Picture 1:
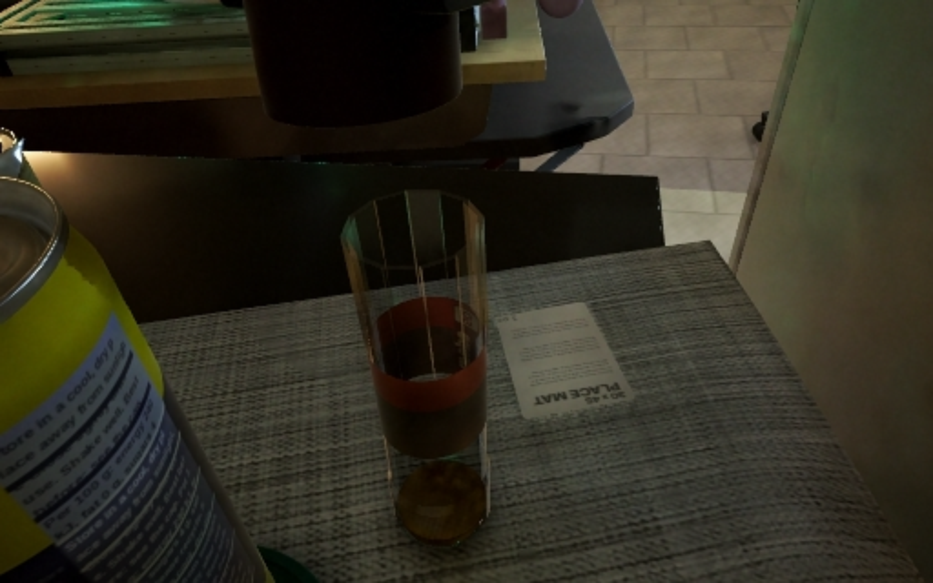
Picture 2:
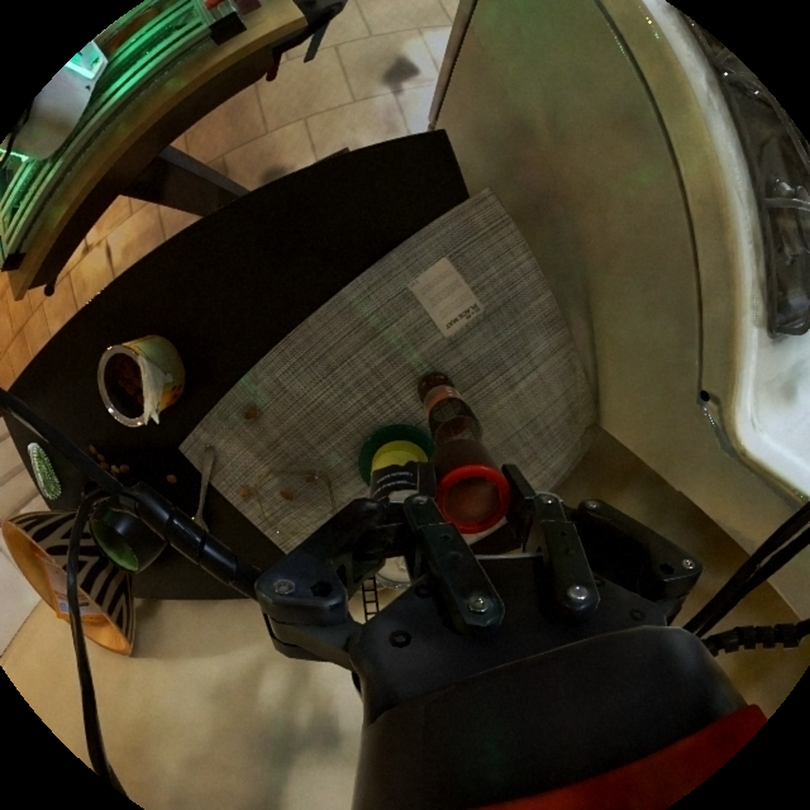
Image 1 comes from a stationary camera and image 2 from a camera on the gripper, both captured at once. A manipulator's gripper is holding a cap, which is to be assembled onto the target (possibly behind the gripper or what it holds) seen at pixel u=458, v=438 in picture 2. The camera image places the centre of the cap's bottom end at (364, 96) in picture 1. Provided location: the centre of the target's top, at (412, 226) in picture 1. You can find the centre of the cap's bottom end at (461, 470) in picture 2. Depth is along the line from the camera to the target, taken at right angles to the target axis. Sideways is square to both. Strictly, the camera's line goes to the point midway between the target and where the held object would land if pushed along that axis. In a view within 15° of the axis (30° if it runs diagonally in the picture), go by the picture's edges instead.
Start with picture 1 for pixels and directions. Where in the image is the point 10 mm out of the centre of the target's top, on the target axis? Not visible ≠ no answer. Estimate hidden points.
(407, 188)

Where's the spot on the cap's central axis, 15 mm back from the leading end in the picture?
(352, 14)

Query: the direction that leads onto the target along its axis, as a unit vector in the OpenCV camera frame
[0.06, 0.76, 0.64]

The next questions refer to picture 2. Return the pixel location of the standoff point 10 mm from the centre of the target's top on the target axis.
(461, 445)

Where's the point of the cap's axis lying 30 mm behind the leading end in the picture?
(468, 496)

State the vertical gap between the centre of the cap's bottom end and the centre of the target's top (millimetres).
32.0 mm

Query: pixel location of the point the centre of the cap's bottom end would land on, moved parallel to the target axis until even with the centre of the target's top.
(452, 444)

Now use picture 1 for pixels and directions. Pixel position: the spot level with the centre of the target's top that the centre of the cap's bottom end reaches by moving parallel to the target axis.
(387, 231)

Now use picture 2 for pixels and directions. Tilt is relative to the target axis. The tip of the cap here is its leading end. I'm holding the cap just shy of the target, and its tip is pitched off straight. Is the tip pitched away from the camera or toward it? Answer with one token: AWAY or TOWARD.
AWAY

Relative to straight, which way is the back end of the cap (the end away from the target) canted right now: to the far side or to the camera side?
Camera side

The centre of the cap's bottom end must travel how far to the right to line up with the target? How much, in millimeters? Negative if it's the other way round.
5.4

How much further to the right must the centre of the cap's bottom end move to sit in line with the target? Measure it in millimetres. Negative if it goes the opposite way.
5.4

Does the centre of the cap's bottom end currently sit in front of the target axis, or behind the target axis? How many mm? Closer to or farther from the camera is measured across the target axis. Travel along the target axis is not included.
Behind, 2.2 mm

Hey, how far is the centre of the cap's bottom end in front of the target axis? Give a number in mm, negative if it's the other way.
-2.2

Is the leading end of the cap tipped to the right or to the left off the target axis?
Right

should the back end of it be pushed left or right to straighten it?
right
